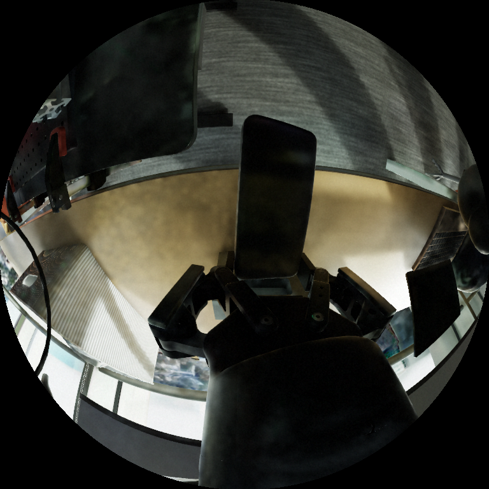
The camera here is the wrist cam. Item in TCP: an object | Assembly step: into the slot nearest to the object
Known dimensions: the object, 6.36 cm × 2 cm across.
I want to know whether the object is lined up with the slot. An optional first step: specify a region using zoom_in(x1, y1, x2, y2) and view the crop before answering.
zoom_in(100, 50, 380, 330)
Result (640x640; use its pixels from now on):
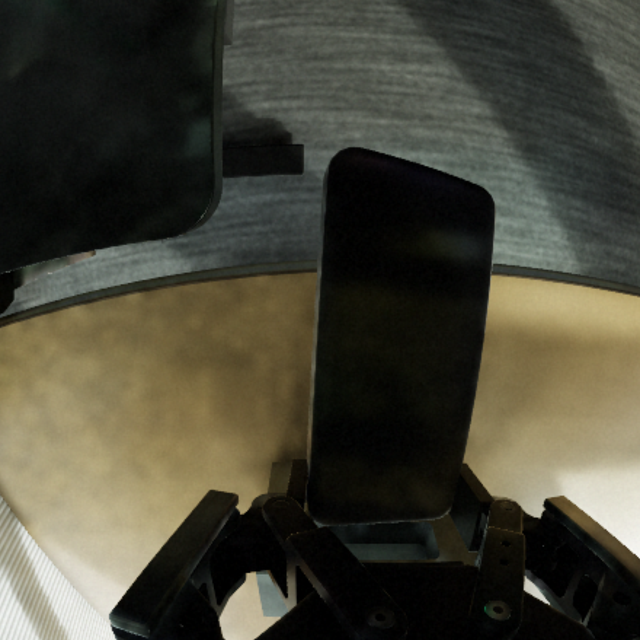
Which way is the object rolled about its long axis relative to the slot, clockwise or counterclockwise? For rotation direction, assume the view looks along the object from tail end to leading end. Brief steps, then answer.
Across its leading end, its midline runs from (315, 514) to (434, 509)
Matched to the slot, that would run from (315, 511) to (435, 512)
So it's rolled about 5° counterclockwise
=> counterclockwise
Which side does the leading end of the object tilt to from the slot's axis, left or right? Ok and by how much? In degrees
right, 3 deg
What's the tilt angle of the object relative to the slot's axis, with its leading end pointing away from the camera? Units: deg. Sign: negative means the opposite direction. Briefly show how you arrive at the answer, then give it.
Leading end at (377, 512)
50 mm back along its center line: (390, 405)
If it were straight, that would be at (394, 417)
The difference has a component of 12.8 px away from the camera
At about 1.4 px/mm, that's 12.8 / 1.4 = 9.1 mm
Its tail end leans asin(9.1 / 50) = 10° that way, so its leading end points toward the camera
=> -10
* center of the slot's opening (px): (369, 540)
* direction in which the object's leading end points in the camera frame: [-0.05, 0.89, 0.44]
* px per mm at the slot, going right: 2.1
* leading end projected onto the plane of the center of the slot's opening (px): (371, 541)
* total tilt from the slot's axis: 11 deg
